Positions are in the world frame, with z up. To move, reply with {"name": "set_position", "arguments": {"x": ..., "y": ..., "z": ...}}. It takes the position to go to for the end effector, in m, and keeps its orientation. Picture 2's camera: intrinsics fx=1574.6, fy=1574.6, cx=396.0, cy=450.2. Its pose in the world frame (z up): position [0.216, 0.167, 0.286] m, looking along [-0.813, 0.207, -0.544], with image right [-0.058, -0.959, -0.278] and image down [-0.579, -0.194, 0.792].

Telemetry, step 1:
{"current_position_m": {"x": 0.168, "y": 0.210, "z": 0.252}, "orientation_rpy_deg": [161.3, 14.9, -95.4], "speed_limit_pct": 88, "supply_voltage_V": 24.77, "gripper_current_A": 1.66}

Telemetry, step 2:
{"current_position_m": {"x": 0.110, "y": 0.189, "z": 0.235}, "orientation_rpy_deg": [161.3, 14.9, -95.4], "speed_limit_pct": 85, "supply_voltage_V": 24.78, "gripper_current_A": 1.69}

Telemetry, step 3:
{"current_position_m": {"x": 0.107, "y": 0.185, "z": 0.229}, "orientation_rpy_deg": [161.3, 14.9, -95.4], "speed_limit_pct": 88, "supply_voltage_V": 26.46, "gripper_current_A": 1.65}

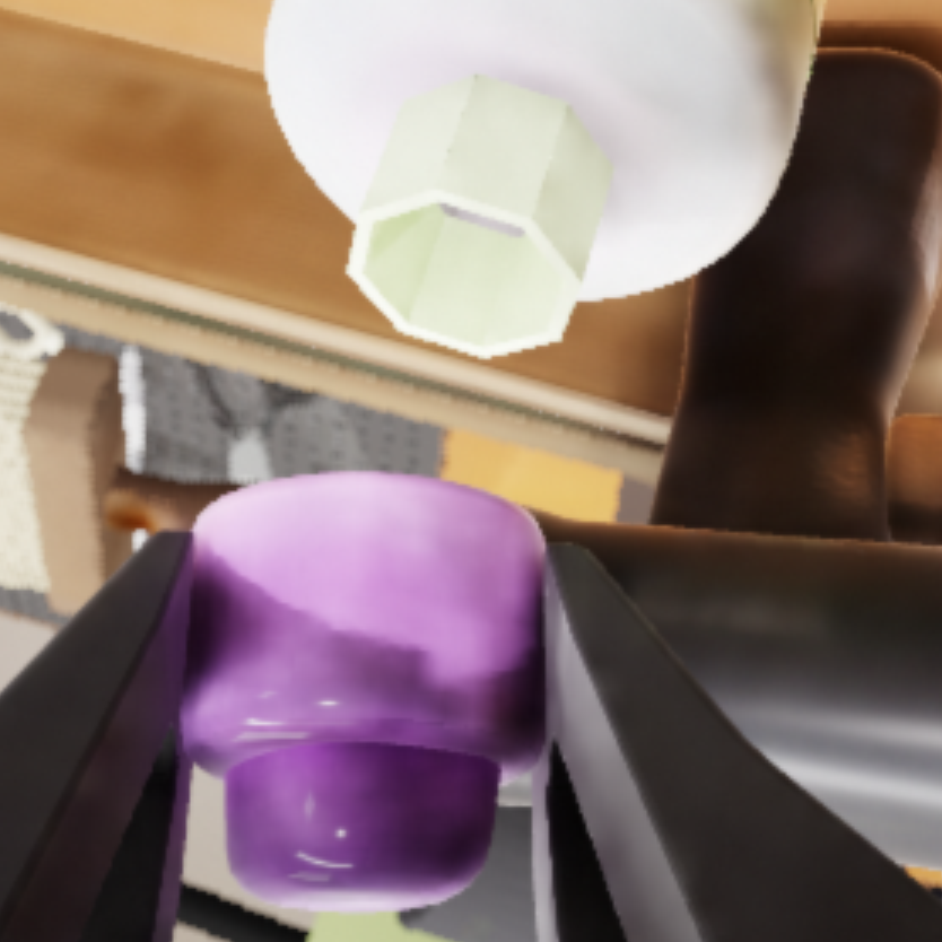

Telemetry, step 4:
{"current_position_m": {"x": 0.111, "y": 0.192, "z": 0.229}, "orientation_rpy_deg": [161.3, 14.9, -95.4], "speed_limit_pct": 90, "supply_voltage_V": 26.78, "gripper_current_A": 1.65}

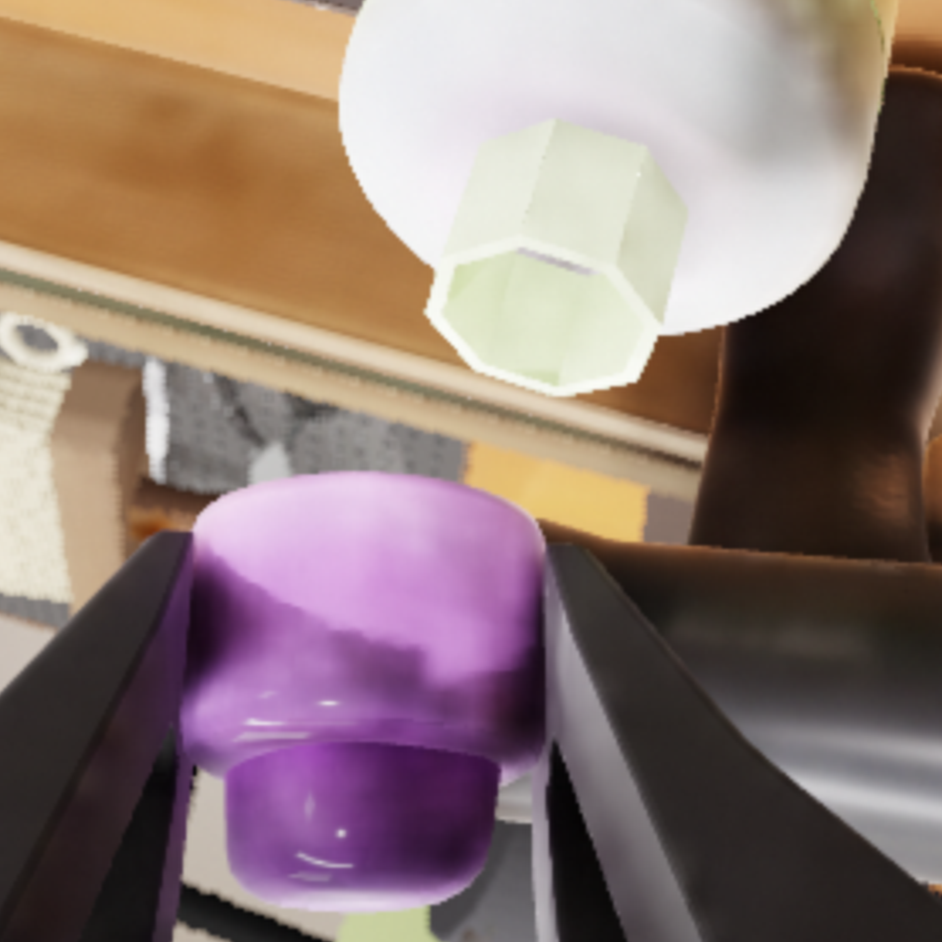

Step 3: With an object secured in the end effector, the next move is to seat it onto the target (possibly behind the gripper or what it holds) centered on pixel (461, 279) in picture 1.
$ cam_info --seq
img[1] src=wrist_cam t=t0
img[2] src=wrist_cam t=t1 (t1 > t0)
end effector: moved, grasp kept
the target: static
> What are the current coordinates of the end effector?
{"x": 0.111, "y": 0.192, "z": 0.229}

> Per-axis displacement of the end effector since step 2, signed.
{"x": 0.001, "y": 0.003, "z": -0.006}

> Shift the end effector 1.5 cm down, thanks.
{"name": "set_position", "arguments": {"x": 0.111, "y": 0.192, "z": 0.214}}
